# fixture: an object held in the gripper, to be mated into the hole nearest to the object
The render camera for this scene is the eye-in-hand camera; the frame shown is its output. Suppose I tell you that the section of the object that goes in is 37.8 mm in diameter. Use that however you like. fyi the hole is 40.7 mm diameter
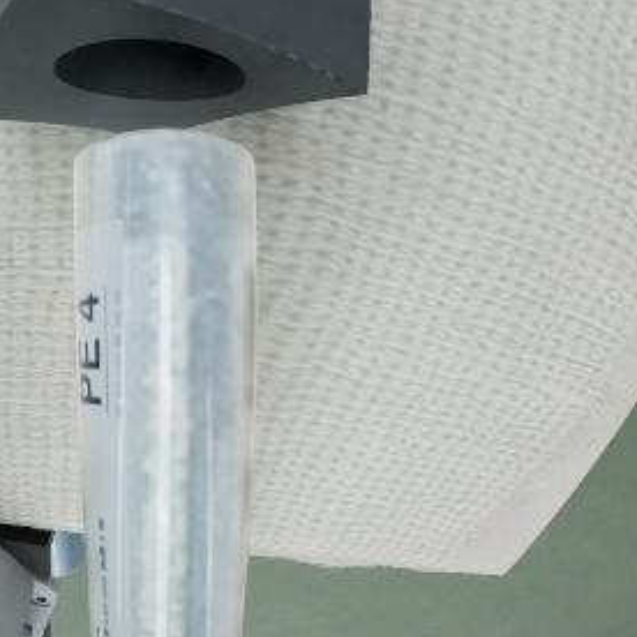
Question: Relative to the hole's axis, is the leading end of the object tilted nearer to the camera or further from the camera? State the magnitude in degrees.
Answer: further, 10 deg
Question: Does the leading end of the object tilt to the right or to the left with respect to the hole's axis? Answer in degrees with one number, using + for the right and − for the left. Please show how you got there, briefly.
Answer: Leading end at (164, 159)
50 mm back along its center line: (166, 381)
If it were straight, that would be at (147, 375)
The difference has a component of 18.6 px to the right
At about 4.54 px/mm, that's 18.6 / 4.54 = 4.1 mm
Its tail end leans asin(4.1 / 50) = 5° that way, so its leading end points to the left
Answer: -5
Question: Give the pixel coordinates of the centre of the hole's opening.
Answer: (149, 74)
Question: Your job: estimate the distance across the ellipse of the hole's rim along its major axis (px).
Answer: 193 px
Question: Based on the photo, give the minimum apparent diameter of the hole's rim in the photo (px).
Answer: 61 px
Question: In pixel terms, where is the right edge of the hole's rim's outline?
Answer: (245, 84)
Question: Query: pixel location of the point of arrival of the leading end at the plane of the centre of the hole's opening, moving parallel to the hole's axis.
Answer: (171, 75)
